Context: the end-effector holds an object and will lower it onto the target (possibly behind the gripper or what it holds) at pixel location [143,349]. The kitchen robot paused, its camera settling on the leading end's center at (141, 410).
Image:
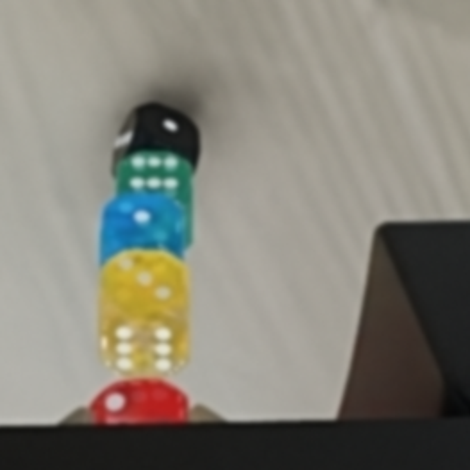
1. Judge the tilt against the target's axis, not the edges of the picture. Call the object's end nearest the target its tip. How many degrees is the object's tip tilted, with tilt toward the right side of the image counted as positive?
-3°
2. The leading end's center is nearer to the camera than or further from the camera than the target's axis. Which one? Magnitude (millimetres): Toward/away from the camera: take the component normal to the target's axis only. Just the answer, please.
0.7 mm further
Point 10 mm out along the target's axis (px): (142, 405)
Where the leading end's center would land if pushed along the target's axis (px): (142, 352)
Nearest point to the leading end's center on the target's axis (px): (142, 407)
